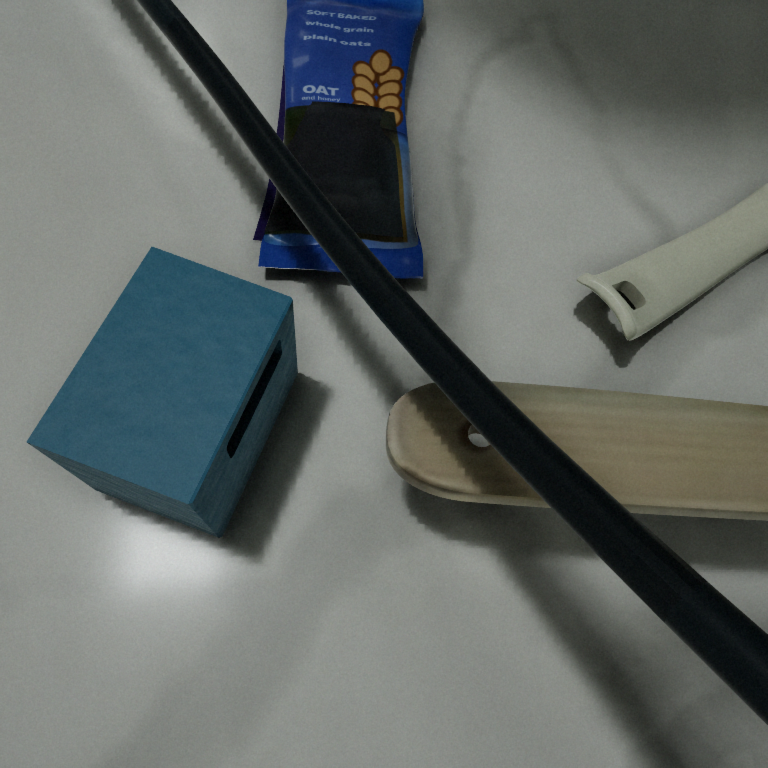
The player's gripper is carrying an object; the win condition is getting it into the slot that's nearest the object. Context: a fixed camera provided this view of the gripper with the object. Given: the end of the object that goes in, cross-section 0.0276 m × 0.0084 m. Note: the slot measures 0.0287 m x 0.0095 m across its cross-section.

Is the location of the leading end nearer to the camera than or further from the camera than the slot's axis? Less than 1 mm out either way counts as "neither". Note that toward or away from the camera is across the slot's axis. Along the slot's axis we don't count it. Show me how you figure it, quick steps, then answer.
Leading end at [386, 432], slot at [256, 397]
Gap along the axis ≈ 30.4 mm
Pushed straight in, it lands at [262, 386]
Its miss has a component of 2.0 px further from the camera
Scale that way ≈ 1.01 px/mm
Offset = 2.0 / 1.01 = 2.0 mm
Answer: Further
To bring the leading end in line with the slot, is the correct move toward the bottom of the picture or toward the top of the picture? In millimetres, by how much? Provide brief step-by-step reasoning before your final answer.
Leading end at [386, 432], slot at [256, 397]
Gap along the axis ≈ 30.4 mm
Pushed straight in, it lands at [262, 386]
Its miss has a component of 13.1 px toward the top of the picture
Scale that way ≈ 4.37 px/mm
Offset = 13.1 / 4.37 = 3.0 mm
Answer: Down, 3.0 mm
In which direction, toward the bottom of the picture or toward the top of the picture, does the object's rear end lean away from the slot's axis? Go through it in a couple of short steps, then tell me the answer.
Leading end at [386, 432]
50 mm back along its center line: [605, 452]
If it were straight, that would be at [593, 509]
The difference has a component of 57.2 px toward the top of the picture
At about 4.42 px/mm, that's 57.2 / 4.42 = 12.9 mm
Its rear end leans asin(12.9 / 50) = 15° that way, so its leading end points toward the bottom of the picture
Answer: Up
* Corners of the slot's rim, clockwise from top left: [280, 336], [282, 354], [231, 460], [225, 447]
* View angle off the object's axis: 89 degrees
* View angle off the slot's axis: 77 degrees
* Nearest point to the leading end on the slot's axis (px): [381, 444]
